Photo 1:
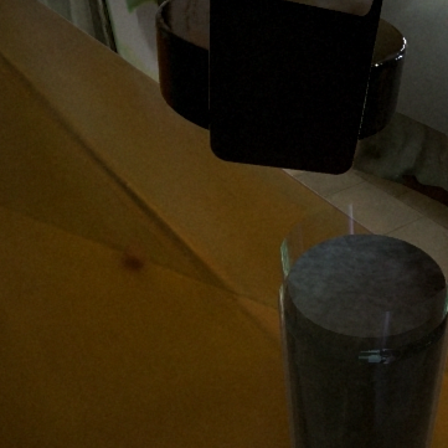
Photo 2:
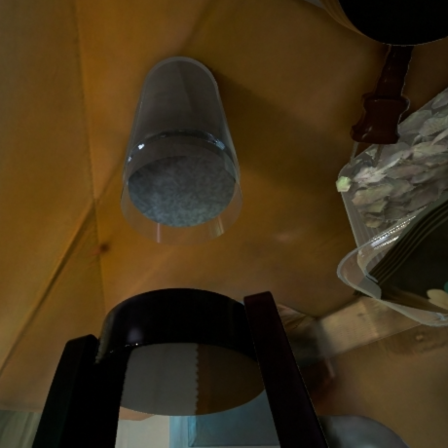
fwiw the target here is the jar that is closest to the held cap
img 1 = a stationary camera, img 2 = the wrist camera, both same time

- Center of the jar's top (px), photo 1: (367, 279)
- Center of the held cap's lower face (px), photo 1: (281, 91)
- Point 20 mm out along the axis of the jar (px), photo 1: (370, 207)
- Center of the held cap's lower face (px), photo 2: (180, 336)
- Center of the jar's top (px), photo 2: (181, 191)
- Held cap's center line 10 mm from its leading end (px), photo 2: (180, 373)
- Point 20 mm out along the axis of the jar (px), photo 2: (182, 234)
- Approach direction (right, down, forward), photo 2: [-0.03, -0.70, 0.71]
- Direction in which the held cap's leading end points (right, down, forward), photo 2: [-0.01, -0.61, 0.79]
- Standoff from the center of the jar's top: 41.9 mm
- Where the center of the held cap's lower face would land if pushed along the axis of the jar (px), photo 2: (180, 228)
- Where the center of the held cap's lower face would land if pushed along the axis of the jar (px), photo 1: (292, 261)

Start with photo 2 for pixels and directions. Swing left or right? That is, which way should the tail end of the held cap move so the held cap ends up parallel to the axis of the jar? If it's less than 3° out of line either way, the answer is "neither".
neither

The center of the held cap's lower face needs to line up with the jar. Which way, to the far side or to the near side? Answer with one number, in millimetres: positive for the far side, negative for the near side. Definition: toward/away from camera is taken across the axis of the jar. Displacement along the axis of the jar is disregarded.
-18.9

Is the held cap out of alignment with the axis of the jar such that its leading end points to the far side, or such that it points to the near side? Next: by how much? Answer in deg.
7° to the far side

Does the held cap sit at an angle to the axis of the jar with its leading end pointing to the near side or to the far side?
Far side
